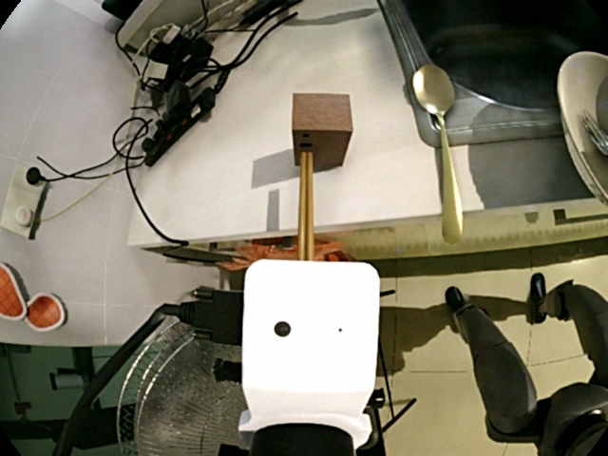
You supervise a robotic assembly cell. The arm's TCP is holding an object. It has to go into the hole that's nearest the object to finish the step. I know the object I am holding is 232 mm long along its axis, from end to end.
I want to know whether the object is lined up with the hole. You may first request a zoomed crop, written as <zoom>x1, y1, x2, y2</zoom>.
<zoom>240, 110, 340, 210</zoom>
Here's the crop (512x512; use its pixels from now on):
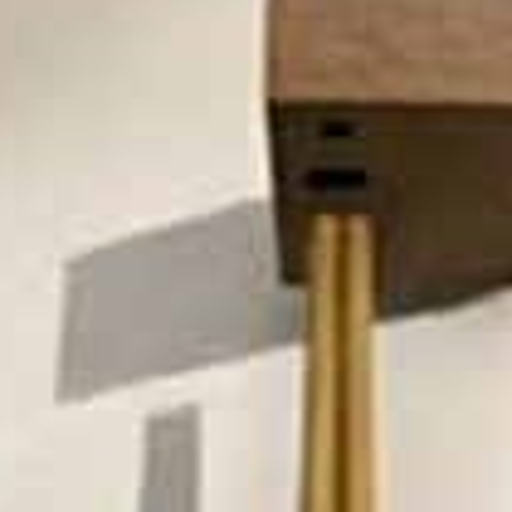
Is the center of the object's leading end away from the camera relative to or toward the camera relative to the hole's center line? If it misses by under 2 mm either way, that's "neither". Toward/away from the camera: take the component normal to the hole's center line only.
neither
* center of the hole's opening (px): x=336, y=179
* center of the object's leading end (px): x=340, y=221
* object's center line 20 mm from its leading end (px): x=339, y=322
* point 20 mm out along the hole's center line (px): x=335, y=276
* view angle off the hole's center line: 59°
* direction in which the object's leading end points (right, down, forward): [0.01, -0.98, 0.19]
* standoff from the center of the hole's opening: 8.5 mm
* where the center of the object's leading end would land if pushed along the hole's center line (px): x=340, y=180
